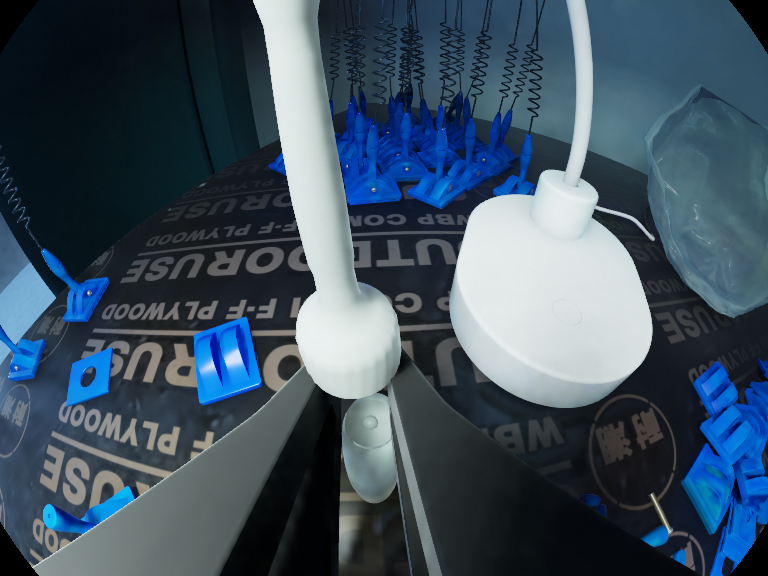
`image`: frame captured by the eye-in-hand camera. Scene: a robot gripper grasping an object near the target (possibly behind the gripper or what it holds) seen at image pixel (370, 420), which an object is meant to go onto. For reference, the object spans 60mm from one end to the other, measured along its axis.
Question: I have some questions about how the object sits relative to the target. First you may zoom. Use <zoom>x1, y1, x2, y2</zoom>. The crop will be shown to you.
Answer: <zoom>250, 150, 540, 440</zoom>
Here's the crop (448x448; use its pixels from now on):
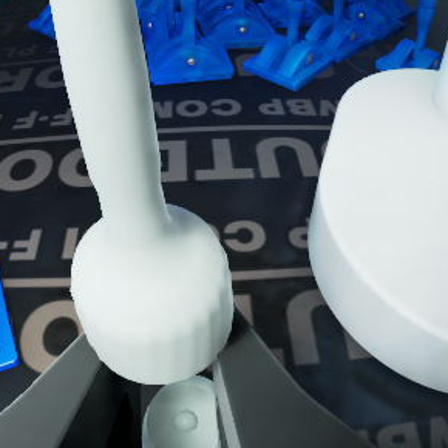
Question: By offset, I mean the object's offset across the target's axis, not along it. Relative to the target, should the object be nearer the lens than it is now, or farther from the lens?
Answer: Nearer
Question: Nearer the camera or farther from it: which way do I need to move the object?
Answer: Nearer the camera.
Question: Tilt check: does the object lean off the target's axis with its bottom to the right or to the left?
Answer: right
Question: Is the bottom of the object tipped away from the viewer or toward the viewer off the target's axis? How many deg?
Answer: 4.7 degrees away
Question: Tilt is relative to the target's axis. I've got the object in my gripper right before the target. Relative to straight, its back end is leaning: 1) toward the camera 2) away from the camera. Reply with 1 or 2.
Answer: 1
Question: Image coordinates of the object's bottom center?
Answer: [159, 316]
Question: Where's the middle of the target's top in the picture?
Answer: [185, 417]
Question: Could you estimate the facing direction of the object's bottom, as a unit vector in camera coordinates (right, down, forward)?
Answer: [0.02, 0.63, 0.78]
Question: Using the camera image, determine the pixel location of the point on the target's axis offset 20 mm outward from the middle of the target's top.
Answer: [179, 366]
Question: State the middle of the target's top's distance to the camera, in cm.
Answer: 8.1 cm
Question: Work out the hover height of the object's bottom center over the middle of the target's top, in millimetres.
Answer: 26.2
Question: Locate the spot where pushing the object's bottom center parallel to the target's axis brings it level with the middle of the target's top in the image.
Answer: [172, 396]
